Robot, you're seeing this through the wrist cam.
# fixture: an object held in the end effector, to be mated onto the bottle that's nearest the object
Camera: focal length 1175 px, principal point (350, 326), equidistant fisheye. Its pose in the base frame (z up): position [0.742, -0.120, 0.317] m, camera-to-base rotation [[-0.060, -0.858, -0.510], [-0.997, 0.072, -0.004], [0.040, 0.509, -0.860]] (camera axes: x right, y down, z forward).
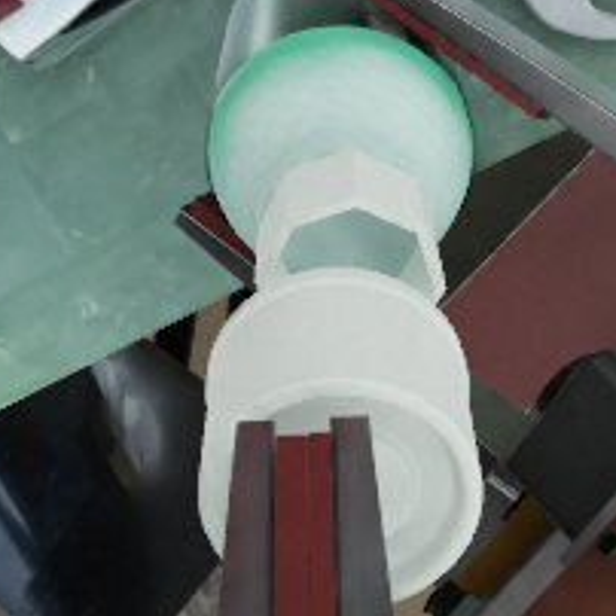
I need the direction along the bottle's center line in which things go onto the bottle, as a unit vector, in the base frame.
[0.00, 0.00, -1.00]
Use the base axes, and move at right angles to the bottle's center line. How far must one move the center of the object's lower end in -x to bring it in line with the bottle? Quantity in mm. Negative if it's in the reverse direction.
-1.8
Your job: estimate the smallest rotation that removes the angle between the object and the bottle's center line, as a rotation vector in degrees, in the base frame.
[1, -4, 0]
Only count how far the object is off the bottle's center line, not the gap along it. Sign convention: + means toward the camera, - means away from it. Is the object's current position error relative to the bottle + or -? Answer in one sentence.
The error is -.
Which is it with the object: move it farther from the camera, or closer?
Move it closer to the camera, 1.8 mm.
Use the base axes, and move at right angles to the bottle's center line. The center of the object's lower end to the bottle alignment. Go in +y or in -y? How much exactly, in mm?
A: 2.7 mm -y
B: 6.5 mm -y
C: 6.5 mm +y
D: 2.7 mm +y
A
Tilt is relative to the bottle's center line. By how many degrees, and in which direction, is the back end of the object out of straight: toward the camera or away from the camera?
4°, toward the camera
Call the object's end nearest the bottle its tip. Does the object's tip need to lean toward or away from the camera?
It needs to lean toward the camera.
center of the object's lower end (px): (337, 381)
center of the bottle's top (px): (351, 284)
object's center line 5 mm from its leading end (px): (337, 401)
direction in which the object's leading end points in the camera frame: [-0.02, -0.45, 0.89]
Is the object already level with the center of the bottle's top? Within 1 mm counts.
no
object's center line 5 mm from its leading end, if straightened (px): (338, 404)
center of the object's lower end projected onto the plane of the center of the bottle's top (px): (332, 297)
